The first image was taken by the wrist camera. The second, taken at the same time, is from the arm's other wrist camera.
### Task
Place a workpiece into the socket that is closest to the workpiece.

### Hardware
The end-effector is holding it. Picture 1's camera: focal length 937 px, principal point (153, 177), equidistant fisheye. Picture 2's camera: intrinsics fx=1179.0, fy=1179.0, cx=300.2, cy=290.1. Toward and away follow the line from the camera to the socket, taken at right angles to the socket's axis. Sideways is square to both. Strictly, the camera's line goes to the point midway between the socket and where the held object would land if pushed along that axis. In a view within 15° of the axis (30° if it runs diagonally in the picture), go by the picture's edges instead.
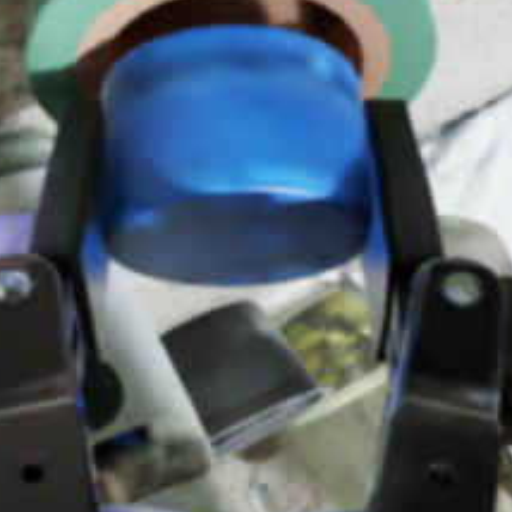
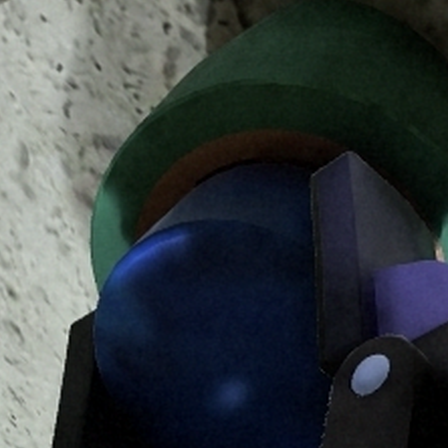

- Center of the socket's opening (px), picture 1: (232, 74)
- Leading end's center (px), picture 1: (230, 91)
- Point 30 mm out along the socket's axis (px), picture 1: (243, 241)
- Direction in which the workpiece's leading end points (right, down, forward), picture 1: [0.00, -0.91, 0.41]
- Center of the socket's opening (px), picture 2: (287, 280)
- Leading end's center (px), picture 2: (284, 287)
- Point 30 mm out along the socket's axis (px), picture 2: (237, 384)
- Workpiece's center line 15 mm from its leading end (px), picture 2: (255, 327)
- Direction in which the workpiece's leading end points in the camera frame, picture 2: [0.27, -0.40, 0.88]
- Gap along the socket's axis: 3.1 mm
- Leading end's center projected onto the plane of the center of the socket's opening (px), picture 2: (288, 277)
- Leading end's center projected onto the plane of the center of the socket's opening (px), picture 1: (229, 75)

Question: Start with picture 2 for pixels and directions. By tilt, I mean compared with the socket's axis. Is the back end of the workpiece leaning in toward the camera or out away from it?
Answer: toward

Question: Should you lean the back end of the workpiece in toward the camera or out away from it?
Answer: away

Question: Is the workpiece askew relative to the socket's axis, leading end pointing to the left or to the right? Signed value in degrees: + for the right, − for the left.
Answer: 4

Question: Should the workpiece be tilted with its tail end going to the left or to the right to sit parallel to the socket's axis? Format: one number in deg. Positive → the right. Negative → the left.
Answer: 4

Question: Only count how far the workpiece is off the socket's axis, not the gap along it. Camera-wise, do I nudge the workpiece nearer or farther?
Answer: farther

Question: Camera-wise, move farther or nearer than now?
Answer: Farther

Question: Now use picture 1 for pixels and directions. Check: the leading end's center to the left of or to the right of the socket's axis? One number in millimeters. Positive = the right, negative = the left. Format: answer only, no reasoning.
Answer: -0.6

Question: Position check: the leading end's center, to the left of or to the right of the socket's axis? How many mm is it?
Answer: 0.6 mm left
